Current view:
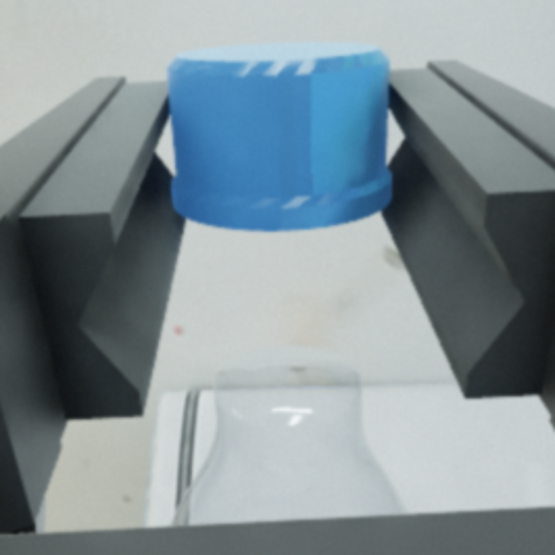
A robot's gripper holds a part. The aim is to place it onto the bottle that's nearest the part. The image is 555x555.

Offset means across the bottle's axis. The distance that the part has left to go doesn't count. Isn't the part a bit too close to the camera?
Yes
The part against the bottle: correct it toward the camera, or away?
away
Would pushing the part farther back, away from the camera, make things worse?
No
